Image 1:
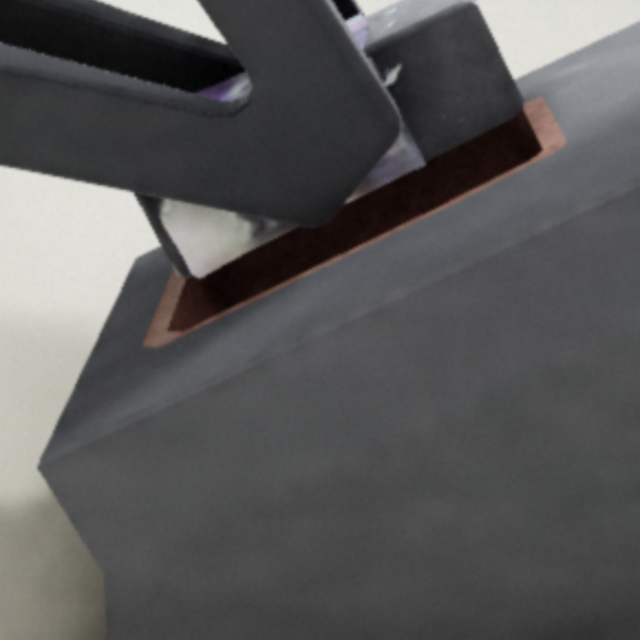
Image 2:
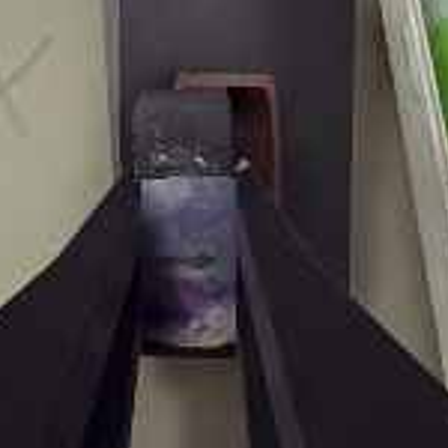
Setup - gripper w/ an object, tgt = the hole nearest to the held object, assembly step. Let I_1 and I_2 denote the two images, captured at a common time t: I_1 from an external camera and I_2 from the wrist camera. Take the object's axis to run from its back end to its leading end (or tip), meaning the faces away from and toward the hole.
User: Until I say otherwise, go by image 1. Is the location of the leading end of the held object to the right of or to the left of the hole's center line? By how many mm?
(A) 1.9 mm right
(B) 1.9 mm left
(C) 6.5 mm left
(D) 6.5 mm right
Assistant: A

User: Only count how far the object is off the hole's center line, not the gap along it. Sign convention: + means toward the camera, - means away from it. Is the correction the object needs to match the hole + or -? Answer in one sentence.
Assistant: The correction is +.

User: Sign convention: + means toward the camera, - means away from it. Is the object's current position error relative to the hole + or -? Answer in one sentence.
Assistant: The error is -.

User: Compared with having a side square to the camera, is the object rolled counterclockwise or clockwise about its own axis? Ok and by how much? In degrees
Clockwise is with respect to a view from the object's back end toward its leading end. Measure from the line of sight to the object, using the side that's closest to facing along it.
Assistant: 8° clockwise

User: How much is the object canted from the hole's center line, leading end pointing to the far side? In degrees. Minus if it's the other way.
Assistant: 0

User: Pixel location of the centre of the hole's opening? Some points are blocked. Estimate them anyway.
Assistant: (355, 214)

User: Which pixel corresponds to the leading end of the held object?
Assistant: (355, 174)

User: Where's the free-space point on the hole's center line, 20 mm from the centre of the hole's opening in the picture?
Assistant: (269, 48)

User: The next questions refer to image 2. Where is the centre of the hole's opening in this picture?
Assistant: (227, 199)

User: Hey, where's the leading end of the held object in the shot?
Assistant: (190, 198)

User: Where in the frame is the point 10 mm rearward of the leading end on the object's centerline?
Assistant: (189, 219)

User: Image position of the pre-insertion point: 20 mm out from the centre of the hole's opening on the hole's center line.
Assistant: (232, 244)

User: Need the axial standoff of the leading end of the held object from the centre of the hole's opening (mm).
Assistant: 1.8

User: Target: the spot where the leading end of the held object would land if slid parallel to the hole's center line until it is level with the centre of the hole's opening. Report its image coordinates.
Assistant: (191, 195)

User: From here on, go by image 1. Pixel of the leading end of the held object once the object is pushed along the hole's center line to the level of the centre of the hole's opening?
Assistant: (362, 188)
